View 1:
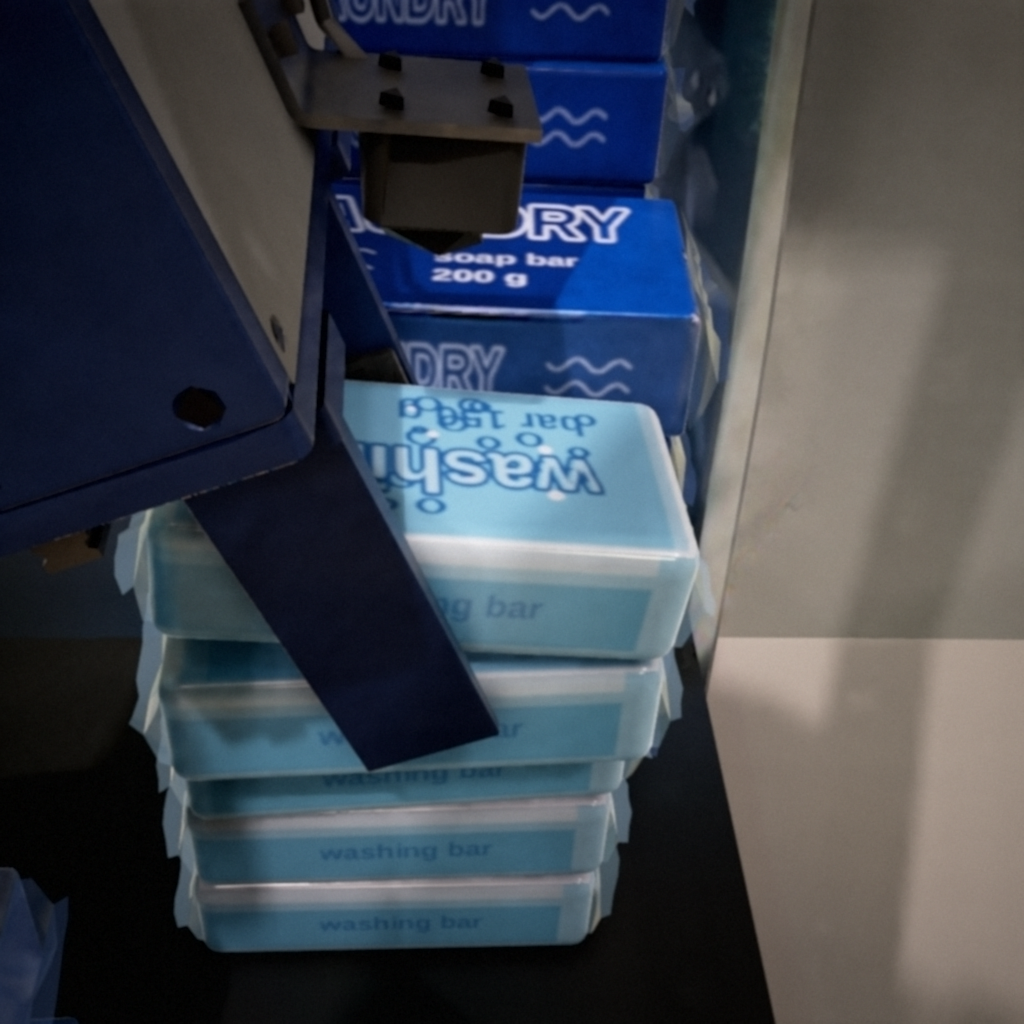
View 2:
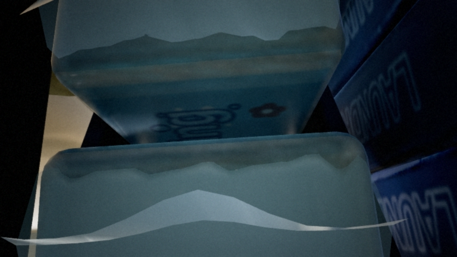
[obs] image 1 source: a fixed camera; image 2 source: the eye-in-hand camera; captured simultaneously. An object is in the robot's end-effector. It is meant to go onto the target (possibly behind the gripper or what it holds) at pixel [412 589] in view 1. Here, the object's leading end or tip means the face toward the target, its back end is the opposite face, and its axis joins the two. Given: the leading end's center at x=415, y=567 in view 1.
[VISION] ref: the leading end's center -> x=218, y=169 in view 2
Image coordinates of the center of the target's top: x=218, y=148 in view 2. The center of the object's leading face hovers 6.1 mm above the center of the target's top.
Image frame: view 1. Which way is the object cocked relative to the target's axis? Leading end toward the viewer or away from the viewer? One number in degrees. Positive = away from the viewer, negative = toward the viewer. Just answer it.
0.4
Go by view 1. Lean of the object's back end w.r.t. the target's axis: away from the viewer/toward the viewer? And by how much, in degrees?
0.4° toward
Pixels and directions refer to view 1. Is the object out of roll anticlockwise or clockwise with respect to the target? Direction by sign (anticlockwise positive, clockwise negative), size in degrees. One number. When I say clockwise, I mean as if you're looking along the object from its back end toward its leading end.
-0.7
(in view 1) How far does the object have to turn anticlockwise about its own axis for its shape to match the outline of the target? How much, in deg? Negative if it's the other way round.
0.7
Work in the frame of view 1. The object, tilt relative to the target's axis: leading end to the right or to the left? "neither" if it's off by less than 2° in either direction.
Left
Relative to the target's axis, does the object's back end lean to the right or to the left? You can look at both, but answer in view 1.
Right
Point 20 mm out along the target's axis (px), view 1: x=411, y=511
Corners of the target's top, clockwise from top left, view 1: x=187, y=521, x=620, y=510, x=661, y=664, x=161, y=684
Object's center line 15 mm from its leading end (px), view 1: x=423, y=509
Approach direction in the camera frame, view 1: [-0.05, 0.78, 0.62]
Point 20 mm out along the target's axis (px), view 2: x=222, y=218
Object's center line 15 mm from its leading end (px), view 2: x=221, y=222
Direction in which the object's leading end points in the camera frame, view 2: [-0.06, -0.97, 0.23]
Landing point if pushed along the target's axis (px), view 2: x=217, y=149
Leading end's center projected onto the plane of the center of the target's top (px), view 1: x=415, y=590
